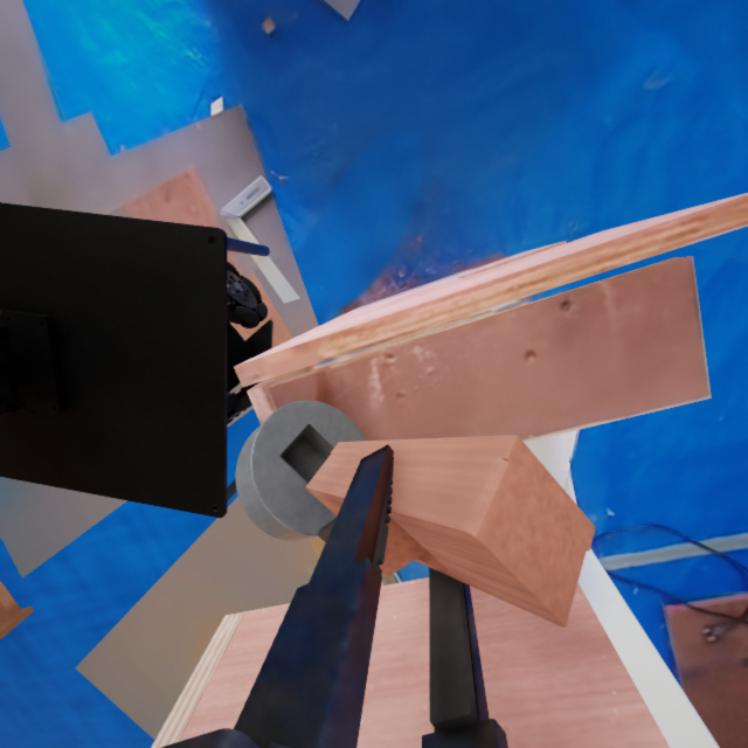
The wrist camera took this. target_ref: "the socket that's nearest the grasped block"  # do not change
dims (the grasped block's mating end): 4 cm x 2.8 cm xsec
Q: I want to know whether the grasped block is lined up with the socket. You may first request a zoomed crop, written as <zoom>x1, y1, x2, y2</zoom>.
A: <zoom>270, 280, 670, 680</zoom>
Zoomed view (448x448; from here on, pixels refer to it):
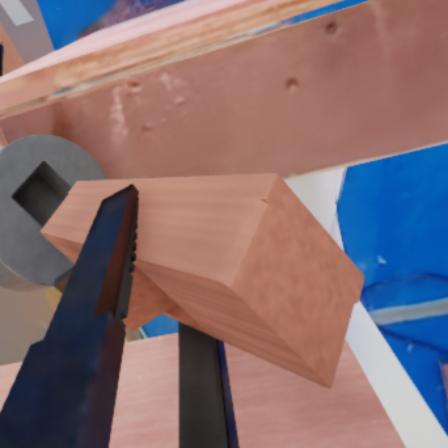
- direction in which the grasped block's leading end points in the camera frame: [-0.51, 0.18, 0.84]
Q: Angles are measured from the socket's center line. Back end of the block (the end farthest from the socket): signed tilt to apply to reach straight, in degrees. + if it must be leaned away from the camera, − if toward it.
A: 11.5°
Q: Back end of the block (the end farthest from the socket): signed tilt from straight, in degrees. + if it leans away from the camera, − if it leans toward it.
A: -11.5°
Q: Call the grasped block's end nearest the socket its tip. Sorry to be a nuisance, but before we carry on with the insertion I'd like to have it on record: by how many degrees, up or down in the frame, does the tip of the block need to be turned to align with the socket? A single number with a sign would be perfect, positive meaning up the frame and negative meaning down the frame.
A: -13.5°
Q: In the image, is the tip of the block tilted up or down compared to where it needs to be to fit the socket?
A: up
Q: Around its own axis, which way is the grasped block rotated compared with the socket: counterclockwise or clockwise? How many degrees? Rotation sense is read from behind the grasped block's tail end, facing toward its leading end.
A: 4.5 degrees counterclockwise
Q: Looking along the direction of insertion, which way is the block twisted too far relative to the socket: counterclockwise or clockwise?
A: counterclockwise
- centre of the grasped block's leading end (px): [88, 232]
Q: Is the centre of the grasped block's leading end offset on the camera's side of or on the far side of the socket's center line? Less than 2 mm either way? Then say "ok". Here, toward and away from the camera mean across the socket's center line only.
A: camera's side
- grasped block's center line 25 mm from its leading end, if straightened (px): [120, 219]
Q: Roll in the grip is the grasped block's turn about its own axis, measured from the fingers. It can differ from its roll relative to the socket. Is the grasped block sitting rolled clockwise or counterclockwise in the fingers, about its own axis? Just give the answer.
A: counterclockwise
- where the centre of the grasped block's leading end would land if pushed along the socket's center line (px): [53, 247]
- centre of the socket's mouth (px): [54, 203]
